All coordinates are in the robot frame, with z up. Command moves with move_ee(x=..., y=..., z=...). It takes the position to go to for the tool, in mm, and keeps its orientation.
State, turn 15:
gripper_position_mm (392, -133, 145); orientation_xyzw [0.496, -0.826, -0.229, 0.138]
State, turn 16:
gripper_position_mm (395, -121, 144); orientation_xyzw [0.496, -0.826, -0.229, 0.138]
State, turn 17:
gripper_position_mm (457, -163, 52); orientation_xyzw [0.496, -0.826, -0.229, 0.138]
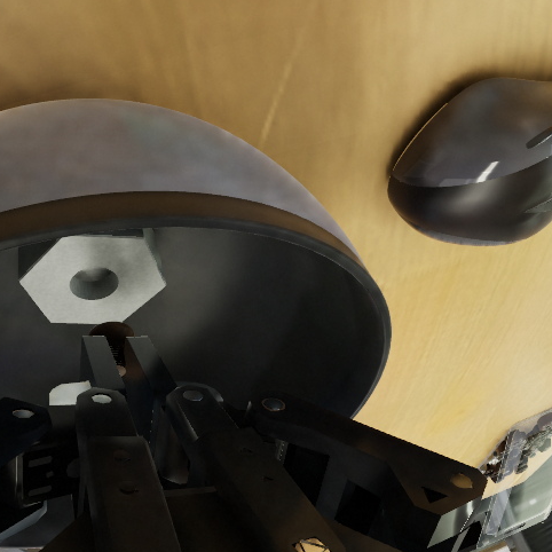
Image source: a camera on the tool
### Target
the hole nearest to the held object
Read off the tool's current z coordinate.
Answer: 52
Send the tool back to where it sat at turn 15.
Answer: move_ee(x=392, y=-133, z=145)
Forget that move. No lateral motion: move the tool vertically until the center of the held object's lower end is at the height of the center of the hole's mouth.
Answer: move_ee(x=457, y=-163, z=37)
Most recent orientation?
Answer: [0.496, -0.826, -0.229, 0.138]
